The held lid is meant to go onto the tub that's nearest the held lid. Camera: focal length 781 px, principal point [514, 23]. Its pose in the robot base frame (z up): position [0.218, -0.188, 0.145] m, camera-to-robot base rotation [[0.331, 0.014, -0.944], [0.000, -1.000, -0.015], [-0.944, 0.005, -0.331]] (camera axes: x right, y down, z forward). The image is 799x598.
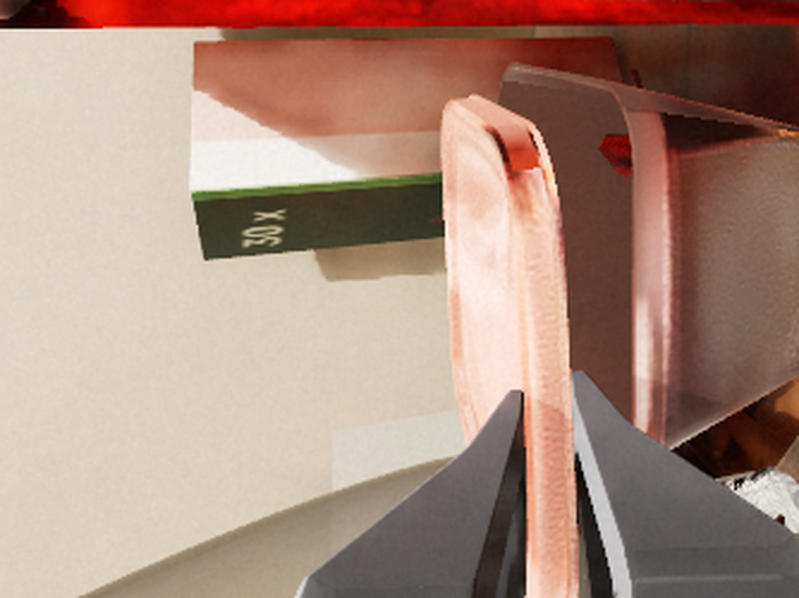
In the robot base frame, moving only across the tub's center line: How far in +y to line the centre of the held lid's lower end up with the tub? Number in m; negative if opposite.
0.012

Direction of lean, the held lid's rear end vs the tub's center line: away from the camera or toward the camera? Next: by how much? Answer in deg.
away, 7°

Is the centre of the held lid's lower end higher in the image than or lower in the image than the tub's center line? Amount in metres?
lower, 0.016 m

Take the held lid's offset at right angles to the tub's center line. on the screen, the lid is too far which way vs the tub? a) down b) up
a

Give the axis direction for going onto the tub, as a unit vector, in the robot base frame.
[0.00, 0.00, -1.00]

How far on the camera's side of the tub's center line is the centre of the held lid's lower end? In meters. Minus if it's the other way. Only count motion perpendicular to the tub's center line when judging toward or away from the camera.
0.009

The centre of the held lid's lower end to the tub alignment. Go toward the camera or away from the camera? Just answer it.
away

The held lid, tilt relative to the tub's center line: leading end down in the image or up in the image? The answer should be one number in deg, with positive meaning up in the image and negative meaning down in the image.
0

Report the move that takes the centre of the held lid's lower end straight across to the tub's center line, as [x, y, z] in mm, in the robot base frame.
[-13.5, 12.1, 0.0]

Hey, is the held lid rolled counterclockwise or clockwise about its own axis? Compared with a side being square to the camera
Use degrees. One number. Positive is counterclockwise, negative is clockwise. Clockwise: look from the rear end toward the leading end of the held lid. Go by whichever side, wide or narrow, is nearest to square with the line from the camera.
-21

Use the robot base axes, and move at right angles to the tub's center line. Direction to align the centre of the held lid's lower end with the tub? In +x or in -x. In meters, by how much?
-x, 0.013 m
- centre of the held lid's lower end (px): [509, 305]
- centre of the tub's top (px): [551, 239]
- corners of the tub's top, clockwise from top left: [496, 58], [637, 83], [636, 517], [496, 339]
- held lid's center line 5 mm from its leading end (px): [490, 308]
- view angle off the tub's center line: 69°
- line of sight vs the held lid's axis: 79°
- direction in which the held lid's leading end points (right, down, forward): [0.97, -0.05, 0.23]
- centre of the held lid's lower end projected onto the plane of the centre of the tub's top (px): [570, 297]
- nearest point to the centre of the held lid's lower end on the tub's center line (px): [493, 245]
